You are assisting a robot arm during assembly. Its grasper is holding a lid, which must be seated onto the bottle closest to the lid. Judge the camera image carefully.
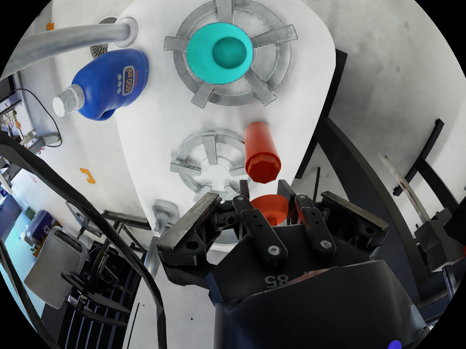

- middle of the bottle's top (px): (263, 172)
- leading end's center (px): (267, 206)
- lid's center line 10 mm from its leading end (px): (268, 217)
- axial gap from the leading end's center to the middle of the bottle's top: 30 mm
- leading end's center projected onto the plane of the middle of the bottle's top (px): (265, 182)

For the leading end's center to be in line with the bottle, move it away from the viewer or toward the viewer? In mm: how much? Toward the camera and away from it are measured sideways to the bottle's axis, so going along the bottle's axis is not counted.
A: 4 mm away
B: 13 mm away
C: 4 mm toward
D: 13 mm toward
D

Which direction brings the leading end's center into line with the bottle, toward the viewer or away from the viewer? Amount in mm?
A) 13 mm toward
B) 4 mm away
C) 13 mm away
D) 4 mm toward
A

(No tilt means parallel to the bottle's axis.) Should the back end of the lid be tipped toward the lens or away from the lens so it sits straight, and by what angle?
Toward the lens, 7.4°

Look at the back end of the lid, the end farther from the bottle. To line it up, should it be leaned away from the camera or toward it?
Toward it
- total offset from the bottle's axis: 13 mm
